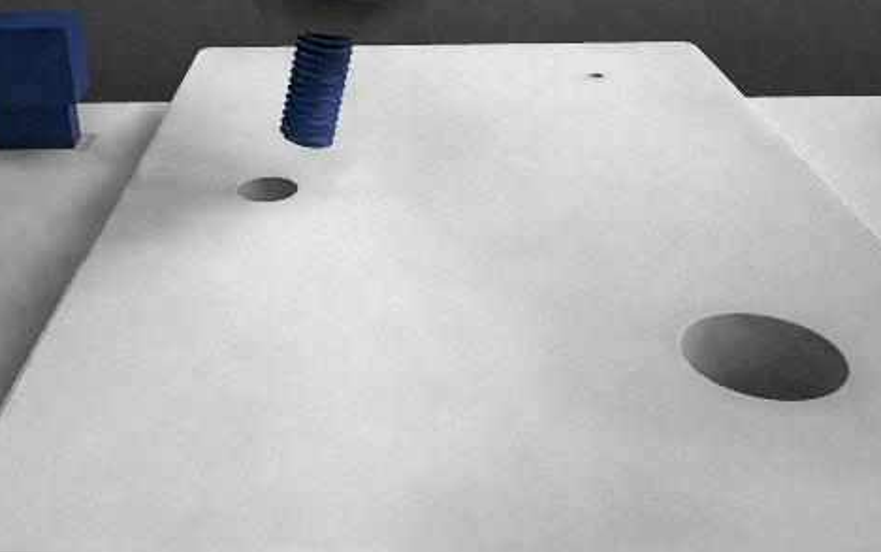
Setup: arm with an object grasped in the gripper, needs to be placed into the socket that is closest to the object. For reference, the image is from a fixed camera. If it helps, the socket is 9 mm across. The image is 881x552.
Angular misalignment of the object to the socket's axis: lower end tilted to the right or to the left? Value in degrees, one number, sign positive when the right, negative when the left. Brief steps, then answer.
Lower end at (306, 136)
10 mm back along its center line: (318, 73)
If it were straight, that would be at (303, 71)
The difference has a component of 15.2 px to the right
At about 6.97 px/mm, that's 15.2 / 6.97 = 2.2 mm
Its upper end leans asin(2.2 / 10) = 13° that way, so its lower end points to the left
Answer: -13

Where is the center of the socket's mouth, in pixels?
(267, 188)

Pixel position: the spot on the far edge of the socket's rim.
(267, 176)

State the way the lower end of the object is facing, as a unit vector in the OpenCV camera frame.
[-0.19, 0.88, 0.44]

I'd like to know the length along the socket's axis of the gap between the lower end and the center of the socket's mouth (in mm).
8.2

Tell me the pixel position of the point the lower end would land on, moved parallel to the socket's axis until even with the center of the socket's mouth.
(307, 187)
